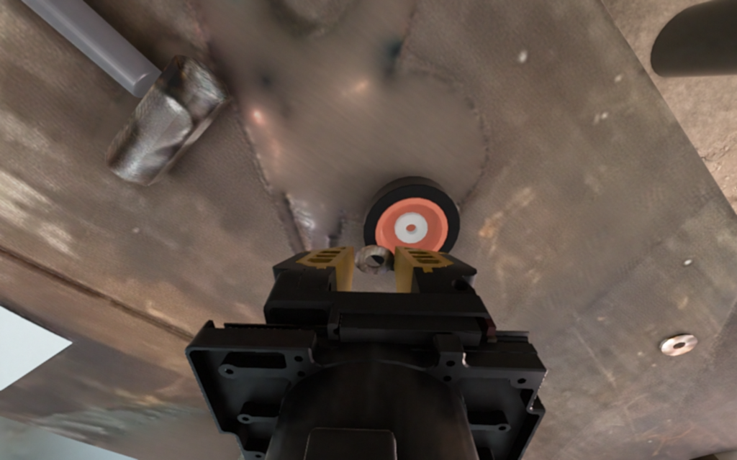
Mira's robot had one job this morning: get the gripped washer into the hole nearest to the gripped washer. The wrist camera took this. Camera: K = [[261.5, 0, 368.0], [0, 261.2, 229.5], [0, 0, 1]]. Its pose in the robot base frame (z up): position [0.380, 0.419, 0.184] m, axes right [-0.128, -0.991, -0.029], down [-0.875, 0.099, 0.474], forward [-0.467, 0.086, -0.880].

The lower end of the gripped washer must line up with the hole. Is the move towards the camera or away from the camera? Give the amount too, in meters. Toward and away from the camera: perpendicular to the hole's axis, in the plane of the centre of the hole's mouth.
0.005 m towards

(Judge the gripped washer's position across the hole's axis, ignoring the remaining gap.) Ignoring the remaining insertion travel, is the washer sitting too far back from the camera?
Yes.

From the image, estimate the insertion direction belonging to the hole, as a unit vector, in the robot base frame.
[0.00, 0.00, -1.00]

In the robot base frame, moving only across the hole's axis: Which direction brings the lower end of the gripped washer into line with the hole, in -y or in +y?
-y

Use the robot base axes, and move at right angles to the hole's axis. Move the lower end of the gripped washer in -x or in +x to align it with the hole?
+x

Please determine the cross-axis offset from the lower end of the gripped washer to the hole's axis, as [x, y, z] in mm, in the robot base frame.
[4.7, -26.6, 0.0]

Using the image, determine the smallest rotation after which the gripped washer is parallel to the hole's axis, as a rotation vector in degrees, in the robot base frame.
[2, 12, 0]

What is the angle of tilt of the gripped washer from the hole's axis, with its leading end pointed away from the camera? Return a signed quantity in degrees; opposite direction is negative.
-12

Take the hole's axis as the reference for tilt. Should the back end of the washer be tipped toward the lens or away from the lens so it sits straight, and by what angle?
Toward the lens, 12°

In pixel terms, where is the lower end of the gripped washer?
[374, 259]

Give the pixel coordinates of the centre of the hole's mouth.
[411, 233]

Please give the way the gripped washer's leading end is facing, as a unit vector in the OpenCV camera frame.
[0.03, -0.65, 0.76]

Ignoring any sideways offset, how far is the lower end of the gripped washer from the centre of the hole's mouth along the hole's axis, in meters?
0.021 m

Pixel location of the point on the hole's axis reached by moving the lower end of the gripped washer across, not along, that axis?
[415, 249]

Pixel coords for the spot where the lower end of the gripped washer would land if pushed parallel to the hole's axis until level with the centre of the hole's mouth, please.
[375, 242]
